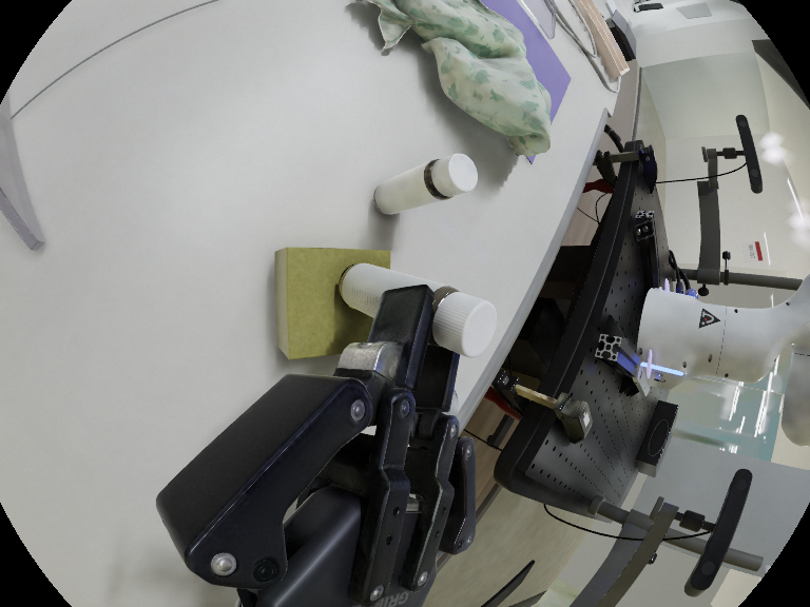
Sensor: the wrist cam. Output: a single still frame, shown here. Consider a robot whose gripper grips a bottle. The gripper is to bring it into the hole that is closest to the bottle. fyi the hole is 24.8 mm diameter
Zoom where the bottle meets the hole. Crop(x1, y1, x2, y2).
crop(280, 190, 510, 420)
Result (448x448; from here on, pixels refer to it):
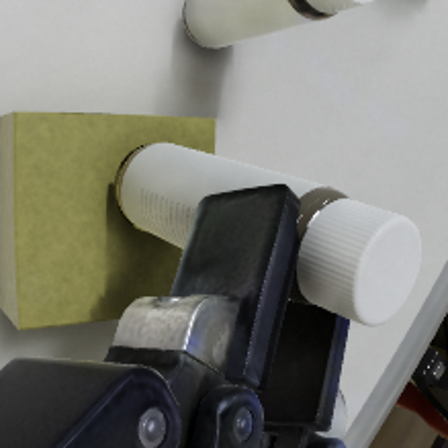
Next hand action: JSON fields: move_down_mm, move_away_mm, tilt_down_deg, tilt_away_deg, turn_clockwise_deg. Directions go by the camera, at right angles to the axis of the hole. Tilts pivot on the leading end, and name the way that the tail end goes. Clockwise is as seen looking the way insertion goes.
{"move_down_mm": 0.8, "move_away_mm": 3.0, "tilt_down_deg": -8, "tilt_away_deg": -10, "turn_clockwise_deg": 0}
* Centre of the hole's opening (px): (155, 187)
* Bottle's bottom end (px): (152, 184)
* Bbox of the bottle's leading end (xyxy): [114, 141, 187, 225]
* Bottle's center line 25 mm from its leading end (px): (209, 205)
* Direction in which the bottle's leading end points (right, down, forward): [-0.66, -0.25, 0.71]
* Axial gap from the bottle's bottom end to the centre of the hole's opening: 4.2 mm
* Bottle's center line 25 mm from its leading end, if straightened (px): (197, 189)
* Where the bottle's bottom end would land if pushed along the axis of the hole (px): (145, 183)
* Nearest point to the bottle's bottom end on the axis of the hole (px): (161, 188)
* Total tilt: 13°
